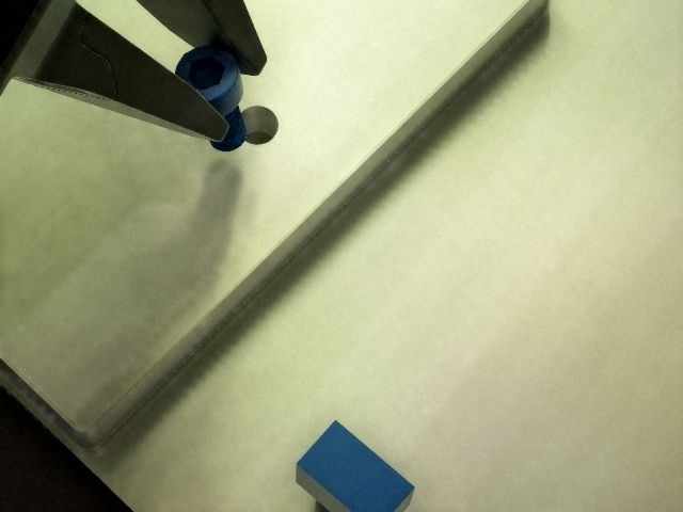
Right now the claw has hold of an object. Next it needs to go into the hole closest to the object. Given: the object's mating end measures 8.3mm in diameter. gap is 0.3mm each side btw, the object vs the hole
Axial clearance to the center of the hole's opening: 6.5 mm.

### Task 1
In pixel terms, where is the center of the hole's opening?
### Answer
(257, 125)
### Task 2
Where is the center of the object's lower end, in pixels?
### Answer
(228, 135)
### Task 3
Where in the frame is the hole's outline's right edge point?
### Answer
(278, 124)
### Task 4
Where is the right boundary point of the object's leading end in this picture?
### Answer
(247, 133)
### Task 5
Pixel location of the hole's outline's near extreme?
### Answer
(258, 144)
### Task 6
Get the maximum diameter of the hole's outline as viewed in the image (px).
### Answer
41 px
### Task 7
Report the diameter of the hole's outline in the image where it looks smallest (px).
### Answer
38 px
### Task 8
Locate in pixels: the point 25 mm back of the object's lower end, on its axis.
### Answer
(208, 80)
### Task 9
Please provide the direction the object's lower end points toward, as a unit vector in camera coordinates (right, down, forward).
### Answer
[0.10, 0.38, 0.92]
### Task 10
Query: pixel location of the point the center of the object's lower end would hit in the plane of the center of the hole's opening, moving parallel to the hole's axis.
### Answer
(228, 147)
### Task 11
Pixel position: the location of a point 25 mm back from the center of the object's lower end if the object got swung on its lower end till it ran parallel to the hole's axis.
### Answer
(224, 86)
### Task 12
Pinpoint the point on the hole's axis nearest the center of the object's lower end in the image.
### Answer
(256, 112)
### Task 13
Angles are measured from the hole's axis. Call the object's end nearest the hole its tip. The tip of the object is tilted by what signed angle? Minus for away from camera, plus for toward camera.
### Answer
+4°
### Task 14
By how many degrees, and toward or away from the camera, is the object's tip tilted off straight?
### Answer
4 degrees, toward the camera.
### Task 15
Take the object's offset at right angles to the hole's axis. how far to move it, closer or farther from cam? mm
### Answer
farther, 4.9 mm
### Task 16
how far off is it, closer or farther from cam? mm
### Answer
closer, 4.9 mm
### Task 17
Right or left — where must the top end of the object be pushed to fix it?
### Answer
It must be pushed to the right.
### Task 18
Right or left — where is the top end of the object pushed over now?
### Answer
It is pushed over to the left.
